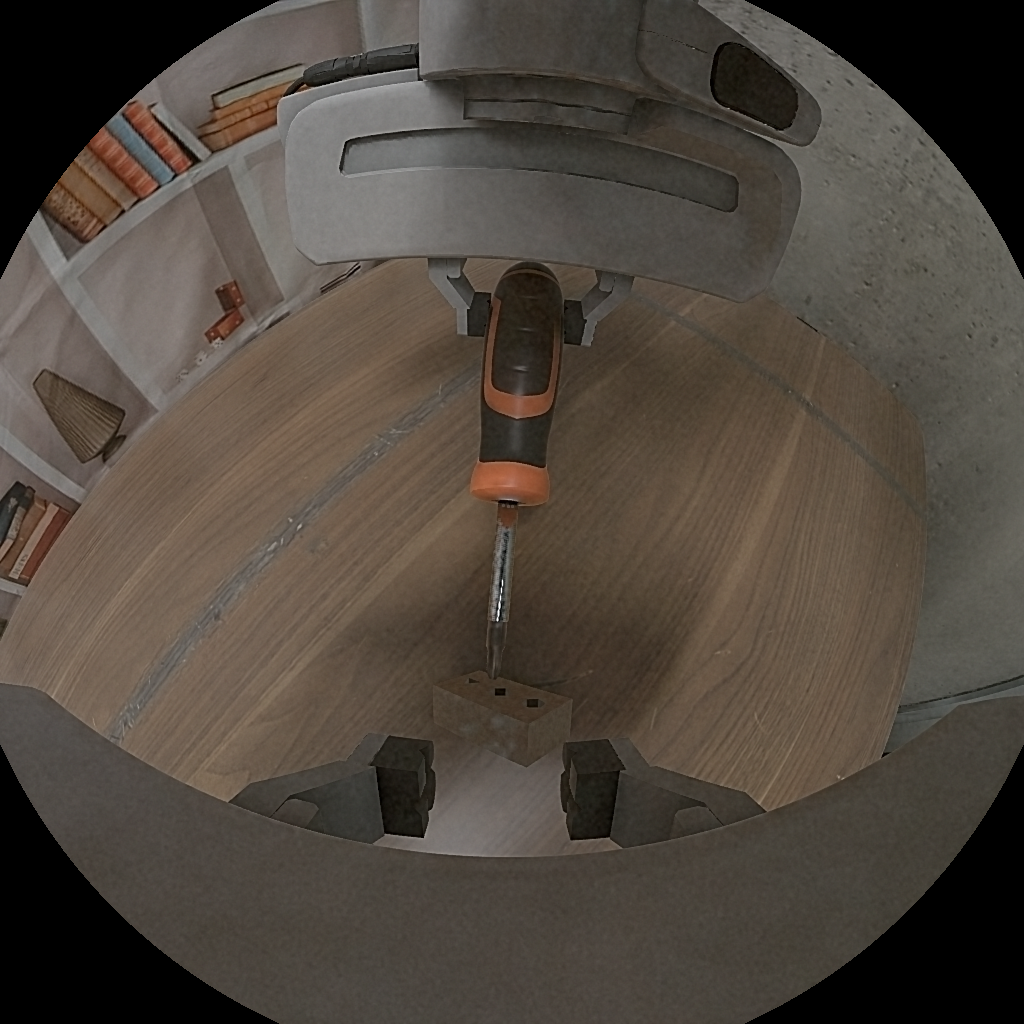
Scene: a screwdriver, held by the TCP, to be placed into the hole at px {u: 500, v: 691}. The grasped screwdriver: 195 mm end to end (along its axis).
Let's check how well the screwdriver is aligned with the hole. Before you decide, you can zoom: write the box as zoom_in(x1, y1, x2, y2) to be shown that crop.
zoom_in(420, 620, 570, 770)
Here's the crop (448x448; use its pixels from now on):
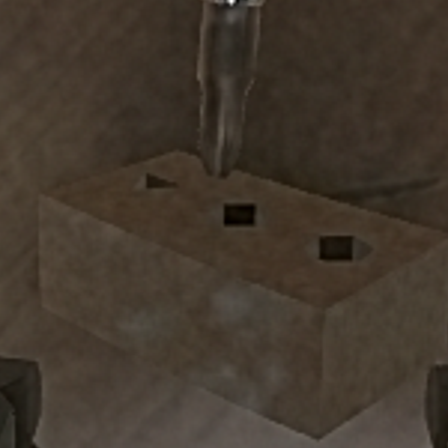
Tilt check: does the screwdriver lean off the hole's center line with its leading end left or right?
left
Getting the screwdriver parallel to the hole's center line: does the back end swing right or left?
left
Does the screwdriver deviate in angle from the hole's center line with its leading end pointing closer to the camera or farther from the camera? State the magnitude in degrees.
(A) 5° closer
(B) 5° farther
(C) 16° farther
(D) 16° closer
A
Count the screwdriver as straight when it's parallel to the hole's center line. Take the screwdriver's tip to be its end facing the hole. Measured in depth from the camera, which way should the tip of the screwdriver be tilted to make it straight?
Away from the camera
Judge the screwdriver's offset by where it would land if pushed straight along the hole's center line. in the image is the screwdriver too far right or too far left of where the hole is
too far left
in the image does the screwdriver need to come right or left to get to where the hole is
right
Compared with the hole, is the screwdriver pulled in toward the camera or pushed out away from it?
Pulled in
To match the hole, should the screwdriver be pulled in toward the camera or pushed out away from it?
Pushed out
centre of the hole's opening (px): x=239, y=214
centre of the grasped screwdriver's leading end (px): x=217, y=177
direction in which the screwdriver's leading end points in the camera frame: [-0.09, 0.98, -0.16]
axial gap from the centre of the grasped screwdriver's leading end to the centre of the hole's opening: 8 mm
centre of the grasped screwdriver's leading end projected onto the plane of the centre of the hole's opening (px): x=216, y=230
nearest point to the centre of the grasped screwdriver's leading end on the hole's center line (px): x=240, y=162
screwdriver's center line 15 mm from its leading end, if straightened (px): x=218, y=72
